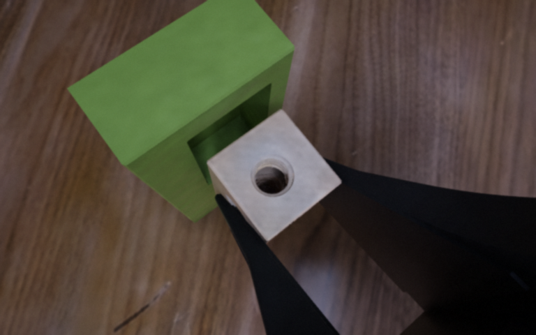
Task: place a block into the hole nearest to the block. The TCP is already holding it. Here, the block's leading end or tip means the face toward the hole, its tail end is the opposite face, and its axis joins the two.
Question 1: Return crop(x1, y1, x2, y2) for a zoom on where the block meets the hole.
crop(110, 50, 340, 280)
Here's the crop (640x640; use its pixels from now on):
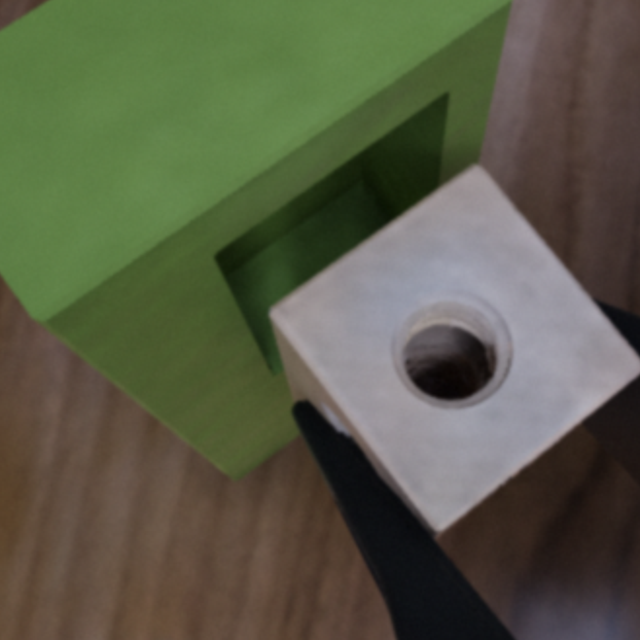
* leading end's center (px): (370, 305)
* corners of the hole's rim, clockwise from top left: (212, 255), (450, 89), (428, 263), (273, 377)
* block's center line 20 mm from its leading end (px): (460, 421)
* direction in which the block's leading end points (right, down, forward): [-0.62, -0.77, 0.15]
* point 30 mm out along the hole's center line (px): (486, 438)
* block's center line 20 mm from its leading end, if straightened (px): (460, 420)
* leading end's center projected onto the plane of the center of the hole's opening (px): (344, 274)

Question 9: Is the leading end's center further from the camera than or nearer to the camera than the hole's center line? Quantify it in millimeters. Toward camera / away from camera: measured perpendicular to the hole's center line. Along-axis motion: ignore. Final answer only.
5.4 mm further

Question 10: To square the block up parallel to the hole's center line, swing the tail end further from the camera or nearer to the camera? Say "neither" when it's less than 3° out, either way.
neither

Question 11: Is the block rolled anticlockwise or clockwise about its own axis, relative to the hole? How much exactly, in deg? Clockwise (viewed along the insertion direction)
2° clockwise

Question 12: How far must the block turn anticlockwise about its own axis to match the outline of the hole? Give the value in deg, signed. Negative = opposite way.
2
